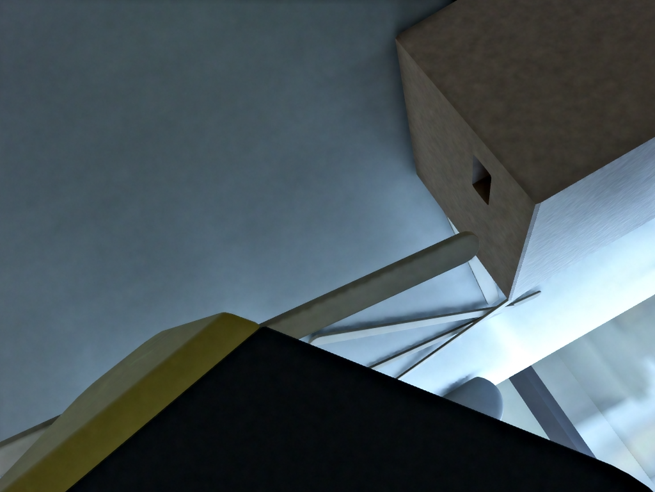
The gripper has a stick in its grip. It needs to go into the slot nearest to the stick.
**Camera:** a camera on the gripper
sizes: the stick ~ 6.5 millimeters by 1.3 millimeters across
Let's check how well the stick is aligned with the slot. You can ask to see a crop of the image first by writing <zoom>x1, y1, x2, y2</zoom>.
<zoom>290, 130, 540, 380</zoom>
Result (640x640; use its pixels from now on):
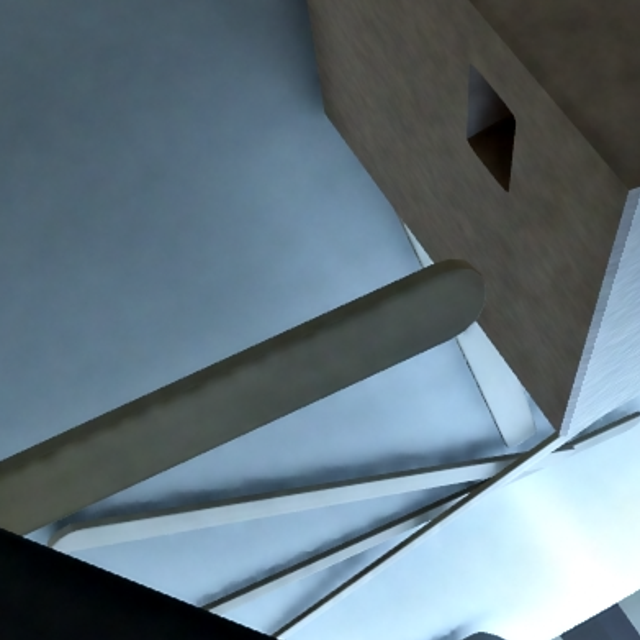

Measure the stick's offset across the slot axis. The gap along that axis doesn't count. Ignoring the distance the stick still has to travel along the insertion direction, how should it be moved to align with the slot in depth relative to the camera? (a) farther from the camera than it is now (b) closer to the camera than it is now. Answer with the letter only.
b

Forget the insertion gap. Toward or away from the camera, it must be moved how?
Toward the camera

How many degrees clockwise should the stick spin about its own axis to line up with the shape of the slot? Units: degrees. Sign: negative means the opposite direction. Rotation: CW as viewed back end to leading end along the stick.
22

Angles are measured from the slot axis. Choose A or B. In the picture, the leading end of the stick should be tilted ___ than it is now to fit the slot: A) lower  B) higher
B

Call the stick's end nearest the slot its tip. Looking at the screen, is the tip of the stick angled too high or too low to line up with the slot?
Too low

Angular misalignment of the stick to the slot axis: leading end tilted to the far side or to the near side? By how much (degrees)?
Far side, 5 degrees

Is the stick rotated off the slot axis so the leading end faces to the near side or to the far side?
Far side

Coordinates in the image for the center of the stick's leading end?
(482, 283)

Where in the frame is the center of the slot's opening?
(489, 130)

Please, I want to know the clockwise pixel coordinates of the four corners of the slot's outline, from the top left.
(469, 59), (516, 117), (508, 195), (466, 142)

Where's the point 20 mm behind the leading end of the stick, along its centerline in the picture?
(211, 407)

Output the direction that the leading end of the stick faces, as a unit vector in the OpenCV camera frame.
[0.91, -0.41, 0.06]

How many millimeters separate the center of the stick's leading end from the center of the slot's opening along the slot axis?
3.2 mm

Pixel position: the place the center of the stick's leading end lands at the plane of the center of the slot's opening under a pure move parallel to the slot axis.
(524, 259)
